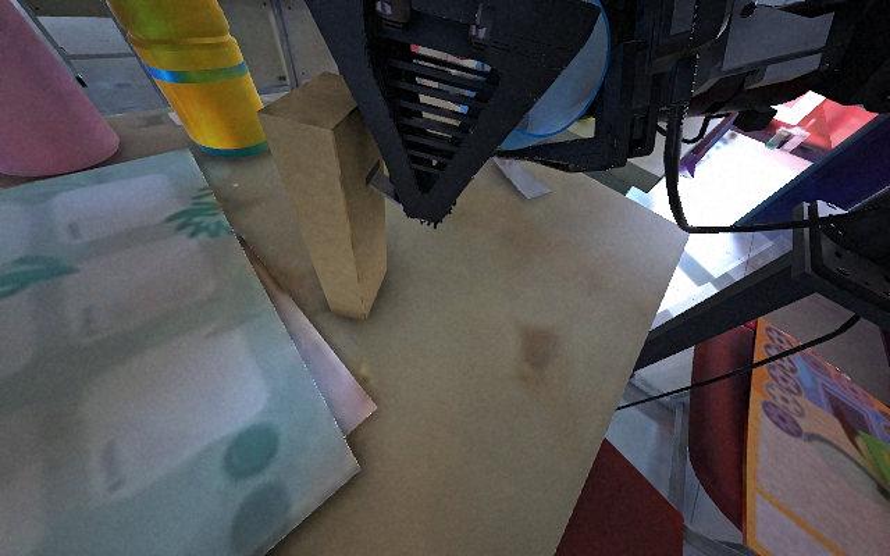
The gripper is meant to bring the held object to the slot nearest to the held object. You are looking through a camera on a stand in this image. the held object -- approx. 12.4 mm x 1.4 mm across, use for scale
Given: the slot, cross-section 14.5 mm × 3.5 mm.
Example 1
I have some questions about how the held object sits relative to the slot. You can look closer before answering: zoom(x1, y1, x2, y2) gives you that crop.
zoom(290, 110, 430, 250)
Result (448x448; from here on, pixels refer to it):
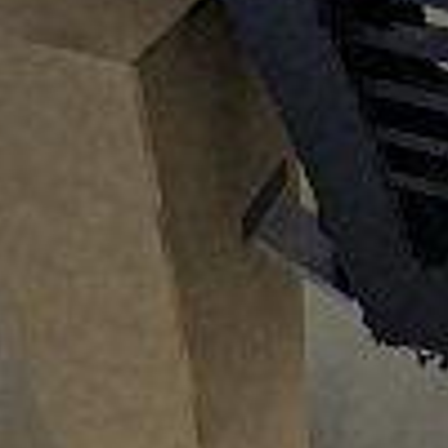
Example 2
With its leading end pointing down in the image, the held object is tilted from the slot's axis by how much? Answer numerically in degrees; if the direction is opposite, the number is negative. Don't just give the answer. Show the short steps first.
Leading end at x=268, y=218
10 mm back along its center line: x=333, y=261
If it were straight, that would be at x=340, y=235
The difference has a component of 27.3 px down in the image
At about 7.52 px/mm, that's 27.3 / 7.52 = 3.6 mm
Its back end leans asin(3.6 / 10) = 21° that way, so its leading end points up in the image
Final answer: -21
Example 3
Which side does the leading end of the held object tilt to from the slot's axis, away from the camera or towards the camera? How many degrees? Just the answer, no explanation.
Towards, 11 degrees
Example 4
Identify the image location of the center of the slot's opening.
x=265, y=199
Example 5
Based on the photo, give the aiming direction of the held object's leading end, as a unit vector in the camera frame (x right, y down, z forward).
[-0.82, -0.49, -0.30]
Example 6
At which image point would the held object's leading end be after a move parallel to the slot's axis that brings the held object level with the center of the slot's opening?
x=251, y=214
